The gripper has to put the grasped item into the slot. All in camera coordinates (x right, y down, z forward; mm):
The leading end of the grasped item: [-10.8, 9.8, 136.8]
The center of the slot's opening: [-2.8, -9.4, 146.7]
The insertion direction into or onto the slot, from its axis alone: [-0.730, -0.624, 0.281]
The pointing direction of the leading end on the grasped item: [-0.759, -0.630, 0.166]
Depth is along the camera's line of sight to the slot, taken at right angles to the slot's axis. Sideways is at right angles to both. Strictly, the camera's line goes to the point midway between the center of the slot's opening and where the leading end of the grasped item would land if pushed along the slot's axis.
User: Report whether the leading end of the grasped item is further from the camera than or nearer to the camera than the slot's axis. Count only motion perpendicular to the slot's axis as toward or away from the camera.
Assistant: nearer
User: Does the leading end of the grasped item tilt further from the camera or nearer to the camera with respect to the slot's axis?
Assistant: nearer
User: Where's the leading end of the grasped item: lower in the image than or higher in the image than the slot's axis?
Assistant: lower
